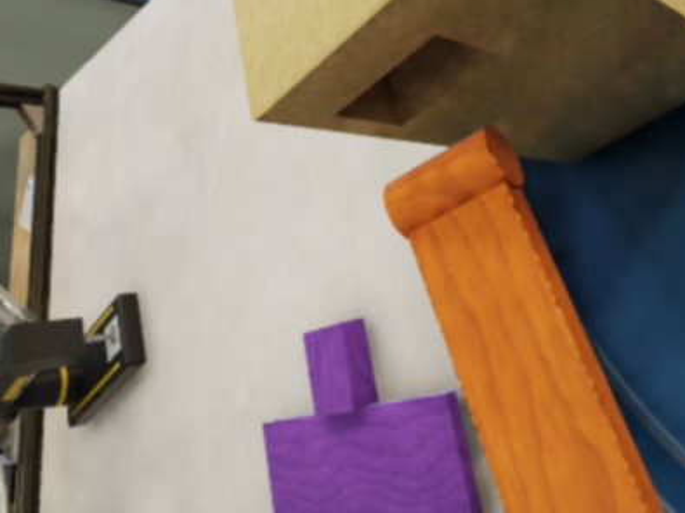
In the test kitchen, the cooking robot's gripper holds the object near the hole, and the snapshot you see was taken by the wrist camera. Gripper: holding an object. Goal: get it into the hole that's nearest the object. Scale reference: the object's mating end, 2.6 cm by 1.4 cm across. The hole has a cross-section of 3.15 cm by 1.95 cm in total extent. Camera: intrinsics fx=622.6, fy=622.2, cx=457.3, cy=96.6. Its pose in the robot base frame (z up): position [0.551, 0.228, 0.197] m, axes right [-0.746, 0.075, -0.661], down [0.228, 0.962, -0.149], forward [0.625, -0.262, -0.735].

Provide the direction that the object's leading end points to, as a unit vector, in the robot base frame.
[0.32, -0.94, 0.08]
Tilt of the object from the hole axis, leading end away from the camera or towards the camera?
towards
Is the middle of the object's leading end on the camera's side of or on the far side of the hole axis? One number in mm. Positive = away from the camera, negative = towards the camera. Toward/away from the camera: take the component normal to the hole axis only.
7.6
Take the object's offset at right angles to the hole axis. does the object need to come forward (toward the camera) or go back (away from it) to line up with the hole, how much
forward, 7.6 mm
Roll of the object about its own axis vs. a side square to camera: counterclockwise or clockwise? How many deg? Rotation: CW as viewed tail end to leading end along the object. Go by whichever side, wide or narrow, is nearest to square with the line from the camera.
24° counterclockwise
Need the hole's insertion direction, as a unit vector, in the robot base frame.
[0.28, -0.96, 0.00]
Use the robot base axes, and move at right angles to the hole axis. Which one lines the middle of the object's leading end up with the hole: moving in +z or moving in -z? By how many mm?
6.3 mm +z
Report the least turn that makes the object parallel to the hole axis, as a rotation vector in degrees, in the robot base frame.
[5, 1, -2]
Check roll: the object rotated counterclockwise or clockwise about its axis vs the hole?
clockwise
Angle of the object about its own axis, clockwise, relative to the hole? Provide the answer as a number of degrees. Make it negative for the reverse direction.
13
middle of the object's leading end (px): (440, 154)
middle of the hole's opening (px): (416, 85)
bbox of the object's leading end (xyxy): [381, 122, 500, 183]
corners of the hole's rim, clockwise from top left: (334, 115), (435, 34), (500, 55), (401, 126)
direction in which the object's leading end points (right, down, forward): [-0.36, -0.85, 0.38]
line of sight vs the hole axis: 63°
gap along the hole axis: 13.5 mm
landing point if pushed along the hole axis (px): (424, 99)
